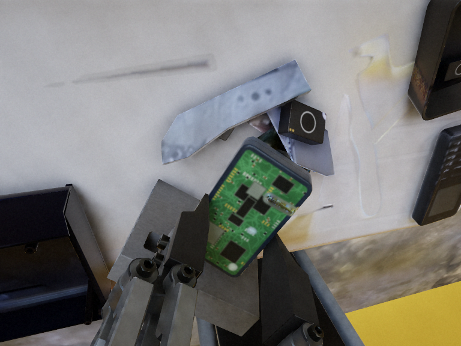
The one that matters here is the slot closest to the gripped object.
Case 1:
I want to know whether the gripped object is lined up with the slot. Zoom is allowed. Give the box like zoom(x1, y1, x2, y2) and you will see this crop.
zoom(120, 106, 360, 346)
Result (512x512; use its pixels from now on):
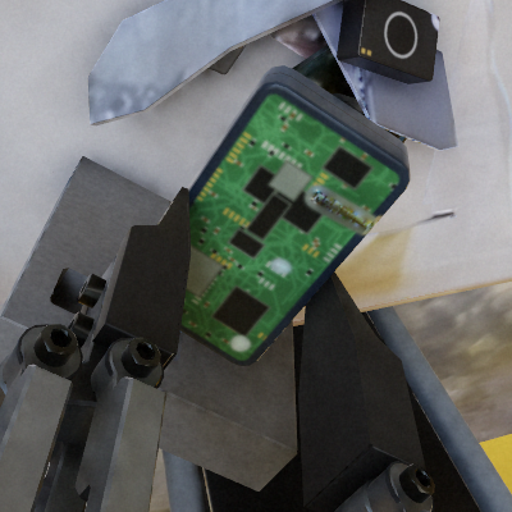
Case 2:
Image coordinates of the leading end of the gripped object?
x=189, y=317
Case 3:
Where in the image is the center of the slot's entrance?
x=120, y=313
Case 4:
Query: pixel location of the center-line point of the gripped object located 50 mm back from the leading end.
x=292, y=183
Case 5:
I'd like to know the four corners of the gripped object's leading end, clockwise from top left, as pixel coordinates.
x=140, y=266, x=250, y=335, x=241, y=371, x=123, y=297
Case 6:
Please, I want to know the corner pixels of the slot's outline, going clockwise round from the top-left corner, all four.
x=64, y=265, x=185, y=323, x=179, y=362, x=48, y=301
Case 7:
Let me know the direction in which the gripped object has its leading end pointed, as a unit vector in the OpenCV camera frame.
[-0.52, 0.75, 0.42]
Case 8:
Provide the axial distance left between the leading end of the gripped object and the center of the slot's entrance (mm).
19.7 mm
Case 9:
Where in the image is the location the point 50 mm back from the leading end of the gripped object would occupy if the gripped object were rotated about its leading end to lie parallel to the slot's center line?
x=291, y=184
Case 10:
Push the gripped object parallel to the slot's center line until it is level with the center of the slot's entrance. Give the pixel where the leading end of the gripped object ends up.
x=155, y=362
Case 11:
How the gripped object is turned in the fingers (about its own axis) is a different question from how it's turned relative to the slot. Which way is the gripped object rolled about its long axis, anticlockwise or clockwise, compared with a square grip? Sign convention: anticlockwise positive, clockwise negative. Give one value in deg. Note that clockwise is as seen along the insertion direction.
-10
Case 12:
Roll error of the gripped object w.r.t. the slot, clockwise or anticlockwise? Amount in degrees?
clockwise, 9 degrees
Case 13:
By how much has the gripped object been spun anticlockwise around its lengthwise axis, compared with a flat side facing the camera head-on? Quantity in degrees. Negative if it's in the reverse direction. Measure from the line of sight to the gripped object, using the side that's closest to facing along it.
10
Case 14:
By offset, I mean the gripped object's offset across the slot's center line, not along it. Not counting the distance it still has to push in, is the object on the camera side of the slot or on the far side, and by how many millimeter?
On the camera side, 7.2 mm.
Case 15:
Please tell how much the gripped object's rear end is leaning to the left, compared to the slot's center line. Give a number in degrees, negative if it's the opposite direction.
0
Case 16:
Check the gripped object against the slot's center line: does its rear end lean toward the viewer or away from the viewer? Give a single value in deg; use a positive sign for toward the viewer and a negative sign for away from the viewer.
0
